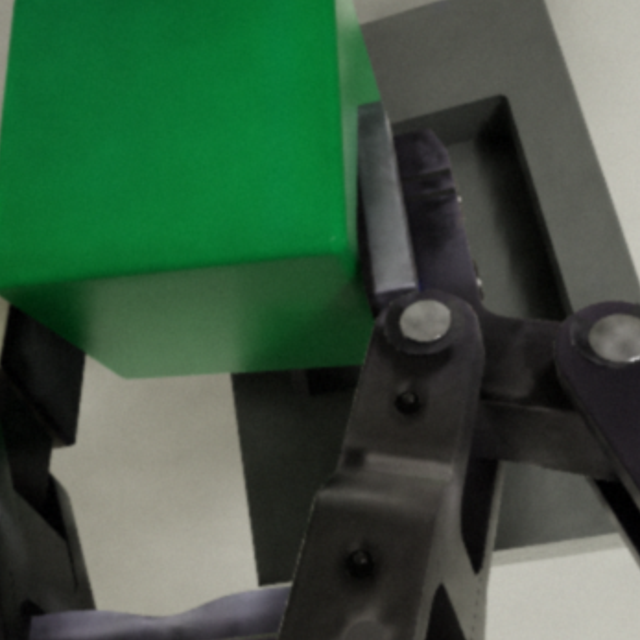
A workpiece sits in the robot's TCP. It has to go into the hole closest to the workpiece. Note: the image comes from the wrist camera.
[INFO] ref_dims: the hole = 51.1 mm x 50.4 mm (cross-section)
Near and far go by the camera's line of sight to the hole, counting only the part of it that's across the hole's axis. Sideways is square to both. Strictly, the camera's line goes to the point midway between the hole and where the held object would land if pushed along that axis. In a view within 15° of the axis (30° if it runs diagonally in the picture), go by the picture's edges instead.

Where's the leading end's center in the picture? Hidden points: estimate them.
[253, 239]
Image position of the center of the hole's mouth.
[402, 242]
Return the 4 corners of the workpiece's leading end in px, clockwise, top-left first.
[132, 137], [383, 99], [401, 364], [120, 383]
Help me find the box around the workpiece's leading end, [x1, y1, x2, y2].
[120, 99, 401, 383]
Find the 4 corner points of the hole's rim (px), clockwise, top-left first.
[255, 160], [506, 91], [582, 342], [294, 400]
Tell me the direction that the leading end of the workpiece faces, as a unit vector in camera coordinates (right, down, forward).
[0.33, 0.38, 0.87]
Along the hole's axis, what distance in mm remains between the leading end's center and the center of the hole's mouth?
17.2 mm
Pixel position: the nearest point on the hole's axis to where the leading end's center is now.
[388, 204]
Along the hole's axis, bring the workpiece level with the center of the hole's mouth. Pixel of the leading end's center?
[278, 273]
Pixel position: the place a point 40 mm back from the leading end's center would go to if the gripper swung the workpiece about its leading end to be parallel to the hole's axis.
[175, 133]
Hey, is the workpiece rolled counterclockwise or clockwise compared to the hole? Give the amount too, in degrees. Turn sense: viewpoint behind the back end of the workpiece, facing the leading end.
clockwise, 8°
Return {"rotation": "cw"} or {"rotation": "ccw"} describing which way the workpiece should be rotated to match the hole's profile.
{"rotation": "ccw"}
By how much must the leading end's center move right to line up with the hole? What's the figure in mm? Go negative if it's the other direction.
23.4
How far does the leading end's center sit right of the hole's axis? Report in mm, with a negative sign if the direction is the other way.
-23.4
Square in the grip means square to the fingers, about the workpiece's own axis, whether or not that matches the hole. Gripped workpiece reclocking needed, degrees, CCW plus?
+6°
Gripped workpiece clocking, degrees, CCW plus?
-6°
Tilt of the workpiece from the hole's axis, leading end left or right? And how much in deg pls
left, 1°
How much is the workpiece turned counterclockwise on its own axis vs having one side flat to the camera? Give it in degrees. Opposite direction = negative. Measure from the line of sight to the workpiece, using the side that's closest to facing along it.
-31
